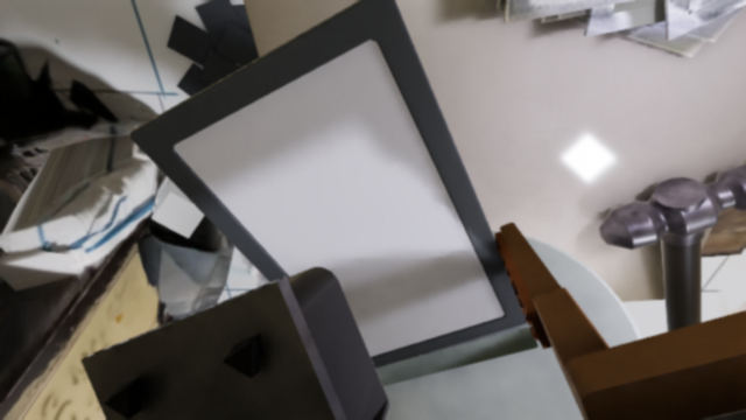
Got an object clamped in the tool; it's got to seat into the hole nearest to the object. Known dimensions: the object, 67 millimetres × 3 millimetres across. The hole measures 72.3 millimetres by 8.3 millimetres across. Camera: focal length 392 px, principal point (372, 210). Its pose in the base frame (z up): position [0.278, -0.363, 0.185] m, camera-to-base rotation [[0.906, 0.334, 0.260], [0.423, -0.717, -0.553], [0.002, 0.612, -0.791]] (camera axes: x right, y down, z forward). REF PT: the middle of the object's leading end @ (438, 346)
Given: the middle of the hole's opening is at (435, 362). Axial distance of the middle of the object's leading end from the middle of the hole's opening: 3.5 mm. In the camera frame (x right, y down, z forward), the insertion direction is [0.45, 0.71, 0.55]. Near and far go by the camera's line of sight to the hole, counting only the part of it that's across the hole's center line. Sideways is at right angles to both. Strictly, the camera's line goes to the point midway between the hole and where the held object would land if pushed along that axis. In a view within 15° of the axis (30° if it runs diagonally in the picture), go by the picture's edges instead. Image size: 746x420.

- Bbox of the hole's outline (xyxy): [349, 326, 538, 394]
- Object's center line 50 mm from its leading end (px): (378, 259)
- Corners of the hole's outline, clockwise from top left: (350, 374), (530, 326), (538, 347), (349, 394)
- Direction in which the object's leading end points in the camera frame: [0.45, 0.71, 0.54]
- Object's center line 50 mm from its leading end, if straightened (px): (379, 260)
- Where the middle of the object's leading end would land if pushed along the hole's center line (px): (441, 351)
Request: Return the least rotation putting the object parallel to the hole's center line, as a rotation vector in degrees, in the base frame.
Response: [0, 0, 0]
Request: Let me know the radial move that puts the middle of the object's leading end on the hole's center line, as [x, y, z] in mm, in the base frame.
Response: [-1.7, -2.1, 3.7]
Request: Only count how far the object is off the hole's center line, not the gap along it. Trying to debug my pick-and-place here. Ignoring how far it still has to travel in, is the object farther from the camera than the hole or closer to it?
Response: Farther
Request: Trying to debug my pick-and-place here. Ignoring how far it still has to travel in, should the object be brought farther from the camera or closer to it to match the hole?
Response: Closer
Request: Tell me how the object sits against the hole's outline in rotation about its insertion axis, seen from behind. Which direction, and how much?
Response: Counterclockwise, 2 degrees
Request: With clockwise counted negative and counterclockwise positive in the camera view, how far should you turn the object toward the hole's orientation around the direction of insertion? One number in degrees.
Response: -2°
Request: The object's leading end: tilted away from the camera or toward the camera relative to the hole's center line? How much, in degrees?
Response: 0°
